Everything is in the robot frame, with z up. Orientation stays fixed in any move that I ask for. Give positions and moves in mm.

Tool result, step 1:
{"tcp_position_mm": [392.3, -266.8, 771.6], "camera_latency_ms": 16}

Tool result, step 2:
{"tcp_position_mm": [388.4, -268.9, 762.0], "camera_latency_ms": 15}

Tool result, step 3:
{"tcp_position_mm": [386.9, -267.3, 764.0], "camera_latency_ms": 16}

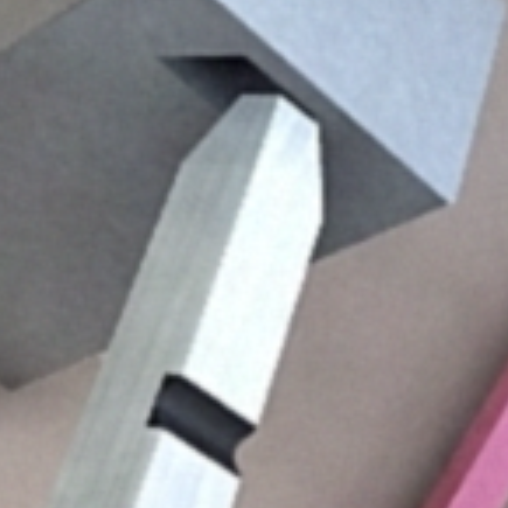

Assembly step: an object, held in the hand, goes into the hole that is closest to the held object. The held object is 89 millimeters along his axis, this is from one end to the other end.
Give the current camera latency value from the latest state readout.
16 ms
